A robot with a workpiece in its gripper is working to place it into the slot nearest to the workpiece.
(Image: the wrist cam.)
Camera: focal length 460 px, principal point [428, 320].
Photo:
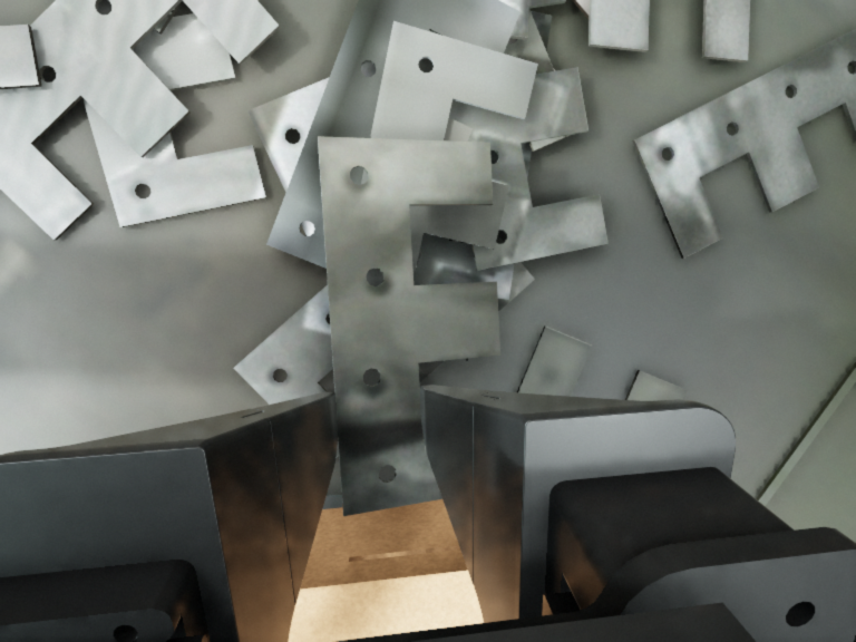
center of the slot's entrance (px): [431, 550]
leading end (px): [428, 500]
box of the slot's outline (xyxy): [348, 539, 511, 561]
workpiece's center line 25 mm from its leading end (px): [423, 414]
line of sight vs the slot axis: 58°
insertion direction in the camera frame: [0.05, 0.99, 0.09]
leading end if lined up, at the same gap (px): [428, 491]
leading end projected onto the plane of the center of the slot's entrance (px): [431, 562]
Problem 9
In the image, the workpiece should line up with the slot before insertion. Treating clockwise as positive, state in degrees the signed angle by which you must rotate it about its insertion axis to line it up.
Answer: +9°
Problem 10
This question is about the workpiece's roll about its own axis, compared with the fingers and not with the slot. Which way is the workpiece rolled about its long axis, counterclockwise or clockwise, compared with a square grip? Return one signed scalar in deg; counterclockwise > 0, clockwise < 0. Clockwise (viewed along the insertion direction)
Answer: 9
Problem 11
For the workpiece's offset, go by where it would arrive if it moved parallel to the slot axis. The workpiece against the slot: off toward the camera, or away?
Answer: toward the camera
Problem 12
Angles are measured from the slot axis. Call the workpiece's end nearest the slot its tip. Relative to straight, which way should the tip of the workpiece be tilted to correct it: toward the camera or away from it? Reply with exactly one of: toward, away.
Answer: away
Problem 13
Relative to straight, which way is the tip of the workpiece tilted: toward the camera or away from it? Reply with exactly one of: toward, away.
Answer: toward
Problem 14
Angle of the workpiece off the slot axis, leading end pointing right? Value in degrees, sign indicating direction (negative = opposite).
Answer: 1
